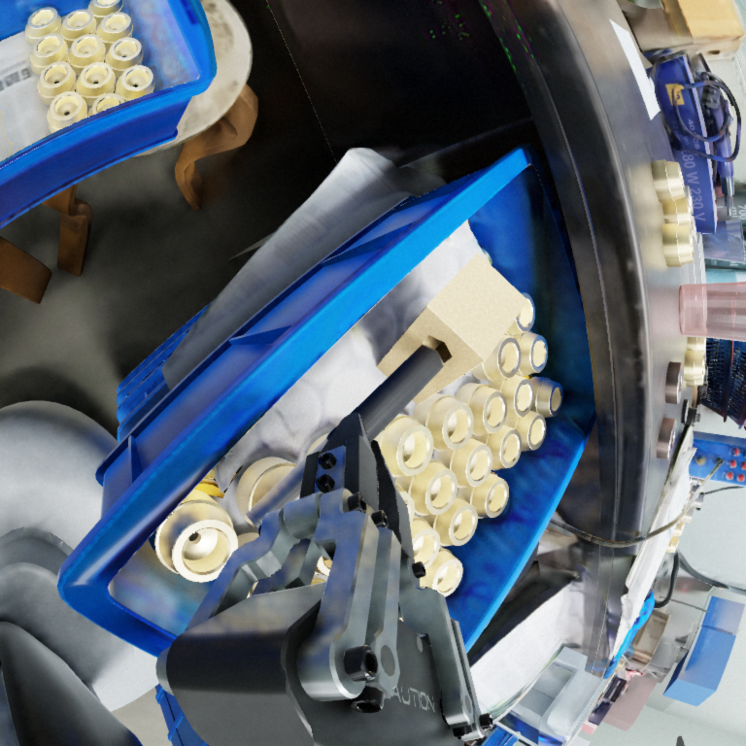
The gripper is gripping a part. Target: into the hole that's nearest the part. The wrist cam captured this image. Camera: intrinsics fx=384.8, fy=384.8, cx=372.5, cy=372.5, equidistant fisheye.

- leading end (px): (431, 356)
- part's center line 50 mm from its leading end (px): (361, 426)
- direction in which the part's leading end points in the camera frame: [0.66, -0.62, 0.42]
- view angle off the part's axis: 57°
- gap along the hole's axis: 4.0 mm
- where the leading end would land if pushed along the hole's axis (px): (436, 351)
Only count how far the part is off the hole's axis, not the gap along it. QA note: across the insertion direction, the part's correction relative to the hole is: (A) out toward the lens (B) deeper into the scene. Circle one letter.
A
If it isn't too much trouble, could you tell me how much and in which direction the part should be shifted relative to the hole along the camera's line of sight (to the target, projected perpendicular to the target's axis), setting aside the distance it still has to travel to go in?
1.6 mm toward the camera
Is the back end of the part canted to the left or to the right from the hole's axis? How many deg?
left, 4°
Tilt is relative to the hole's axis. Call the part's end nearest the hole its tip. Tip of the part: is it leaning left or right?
Right.
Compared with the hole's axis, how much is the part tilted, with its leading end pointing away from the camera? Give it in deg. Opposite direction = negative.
1
